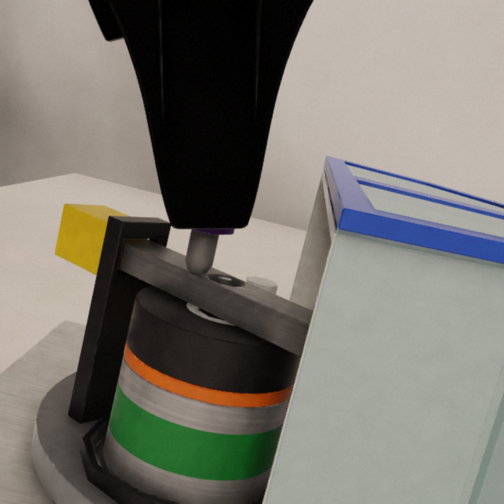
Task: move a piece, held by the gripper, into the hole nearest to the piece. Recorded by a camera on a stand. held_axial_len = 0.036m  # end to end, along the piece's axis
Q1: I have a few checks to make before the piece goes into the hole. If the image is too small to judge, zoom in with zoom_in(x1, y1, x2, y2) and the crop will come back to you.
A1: zoom_in(110, 170, 260, 320)
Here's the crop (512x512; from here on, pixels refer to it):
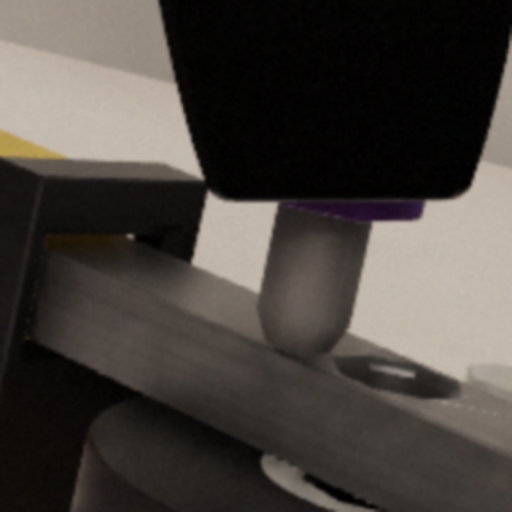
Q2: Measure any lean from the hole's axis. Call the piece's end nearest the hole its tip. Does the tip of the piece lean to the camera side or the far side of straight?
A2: It leans to the far side, by 5°.
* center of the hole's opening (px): (397, 377)
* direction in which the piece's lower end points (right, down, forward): [-0.22, 0.94, 0.28]
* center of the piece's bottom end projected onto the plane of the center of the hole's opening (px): (295, 354)
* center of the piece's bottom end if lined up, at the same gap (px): (399, 367)
